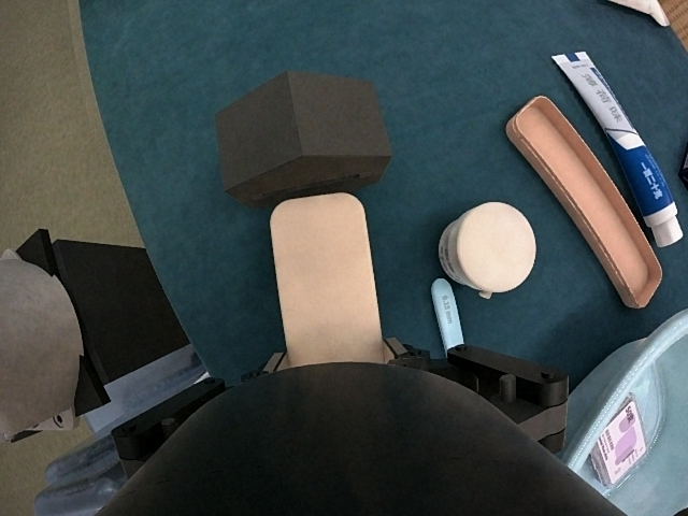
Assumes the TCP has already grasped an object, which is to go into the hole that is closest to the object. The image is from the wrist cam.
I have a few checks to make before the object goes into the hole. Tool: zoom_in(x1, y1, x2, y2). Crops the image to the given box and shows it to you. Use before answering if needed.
zoom_in(200, 100, 470, 370)
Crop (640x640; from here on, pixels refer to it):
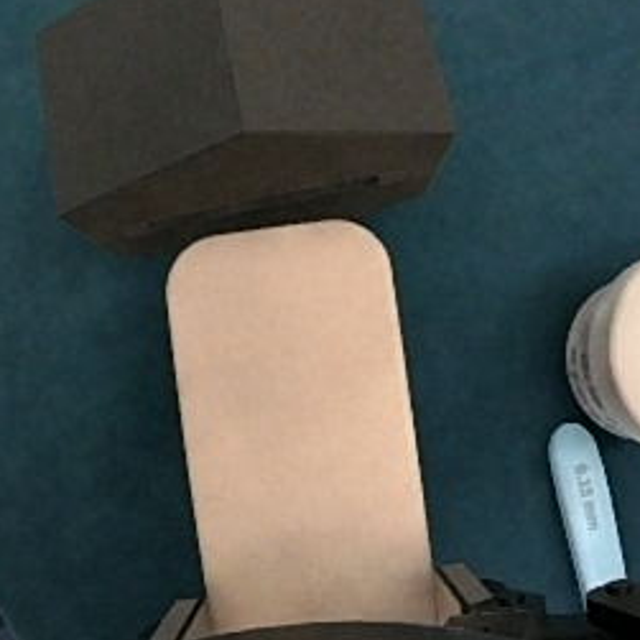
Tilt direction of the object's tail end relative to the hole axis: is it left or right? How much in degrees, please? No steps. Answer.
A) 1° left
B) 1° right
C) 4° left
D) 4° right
C
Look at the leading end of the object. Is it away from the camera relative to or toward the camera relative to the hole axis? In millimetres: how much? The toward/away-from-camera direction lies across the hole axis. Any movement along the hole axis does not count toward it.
Unclear from this view: somewhere between 1.0 mm toward and 9.0 mm away. I'd look again from closer, or from another side.
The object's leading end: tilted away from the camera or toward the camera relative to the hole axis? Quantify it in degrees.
away, 1°
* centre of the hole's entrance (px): [264, 202]
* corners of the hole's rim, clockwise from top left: [145, 223], [380, 173], [378, 184], [153, 231]
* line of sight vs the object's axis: 76°
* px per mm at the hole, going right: 4.5
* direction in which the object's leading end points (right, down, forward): [-0.14, -0.99, 0.05]
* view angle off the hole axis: 75°
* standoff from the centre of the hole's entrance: 5.9 mm
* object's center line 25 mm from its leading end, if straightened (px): [293, 336]
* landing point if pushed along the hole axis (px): [266, 204]
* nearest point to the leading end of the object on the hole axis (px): [269, 226]
